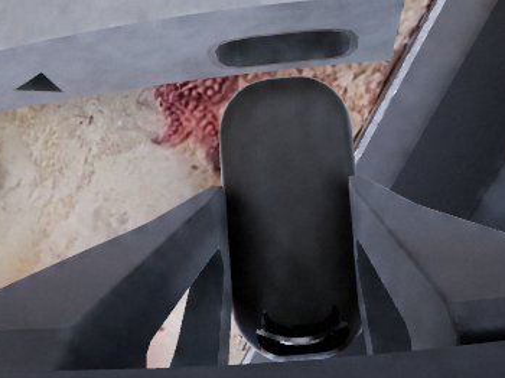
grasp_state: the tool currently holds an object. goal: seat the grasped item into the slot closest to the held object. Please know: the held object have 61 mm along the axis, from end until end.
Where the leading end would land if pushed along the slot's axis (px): (278, 46)
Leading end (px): (281, 80)
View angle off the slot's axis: 63.3 degrees
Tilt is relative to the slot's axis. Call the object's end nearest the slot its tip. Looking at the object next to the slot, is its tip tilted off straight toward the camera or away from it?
Its tip is tilted off toward the camera.
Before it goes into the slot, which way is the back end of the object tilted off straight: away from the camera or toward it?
The back end is tilted 1.9° away from the camera.
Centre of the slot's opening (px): (283, 49)
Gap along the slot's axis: 8.8 mm
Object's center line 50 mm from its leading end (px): (301, 307)
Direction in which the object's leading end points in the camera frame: [-0.10, -0.99, 0.12]
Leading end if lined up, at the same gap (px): (285, 83)
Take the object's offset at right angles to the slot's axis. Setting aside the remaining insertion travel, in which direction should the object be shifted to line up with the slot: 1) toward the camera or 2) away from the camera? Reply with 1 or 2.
2
